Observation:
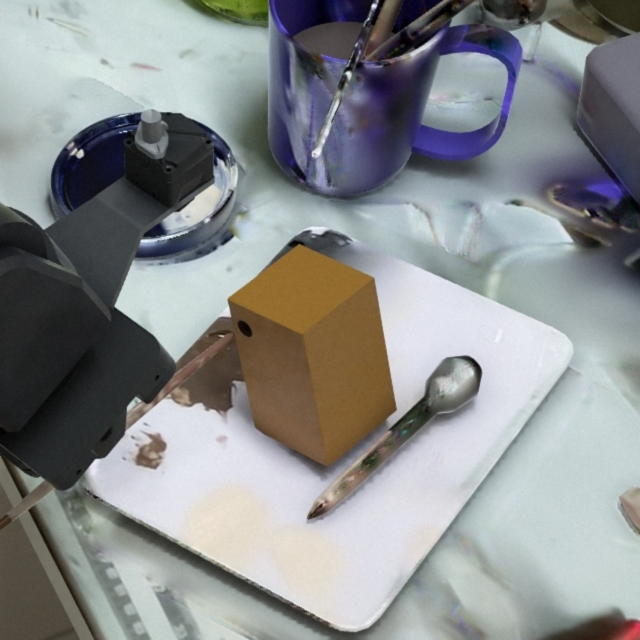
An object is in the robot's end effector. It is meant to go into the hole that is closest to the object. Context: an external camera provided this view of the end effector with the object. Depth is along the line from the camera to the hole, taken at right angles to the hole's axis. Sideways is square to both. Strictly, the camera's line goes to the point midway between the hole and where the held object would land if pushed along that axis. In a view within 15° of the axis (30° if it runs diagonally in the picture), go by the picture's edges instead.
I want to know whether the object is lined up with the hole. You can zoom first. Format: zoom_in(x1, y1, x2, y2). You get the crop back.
zoom_in(190, 290, 290, 390)
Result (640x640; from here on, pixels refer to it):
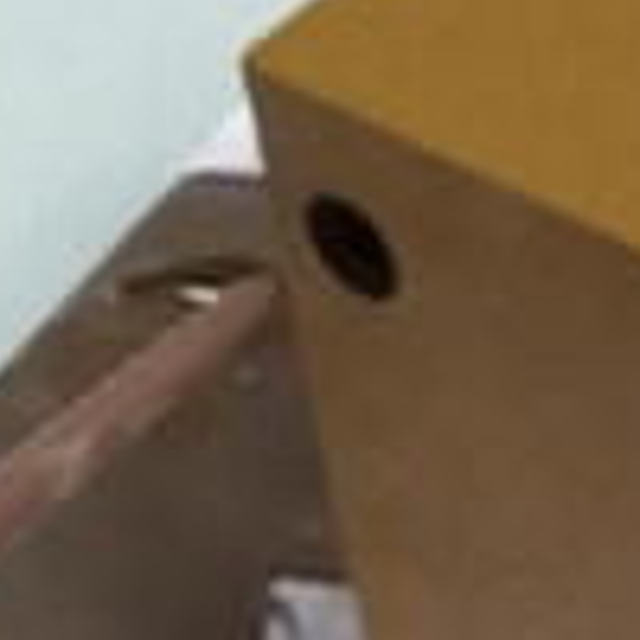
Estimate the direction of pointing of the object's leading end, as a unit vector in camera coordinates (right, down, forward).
[0.68, -0.57, 0.47]
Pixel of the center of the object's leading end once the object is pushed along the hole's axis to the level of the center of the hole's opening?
(310, 254)
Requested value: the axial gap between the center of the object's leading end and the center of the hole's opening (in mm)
3.7 mm
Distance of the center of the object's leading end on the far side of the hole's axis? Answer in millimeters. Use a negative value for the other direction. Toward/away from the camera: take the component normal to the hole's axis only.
4.9
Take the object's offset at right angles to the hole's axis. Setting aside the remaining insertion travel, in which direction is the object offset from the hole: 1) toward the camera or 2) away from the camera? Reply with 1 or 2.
2
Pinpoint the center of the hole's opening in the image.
(351, 247)
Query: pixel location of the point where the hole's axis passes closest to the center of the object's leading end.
(311, 277)
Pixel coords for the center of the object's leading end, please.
(270, 284)
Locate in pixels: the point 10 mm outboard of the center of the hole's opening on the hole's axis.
(245, 328)
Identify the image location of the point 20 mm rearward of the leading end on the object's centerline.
(57, 459)
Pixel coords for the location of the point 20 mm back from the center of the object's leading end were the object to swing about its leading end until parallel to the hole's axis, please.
(57, 448)
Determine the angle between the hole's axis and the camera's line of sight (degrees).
60°
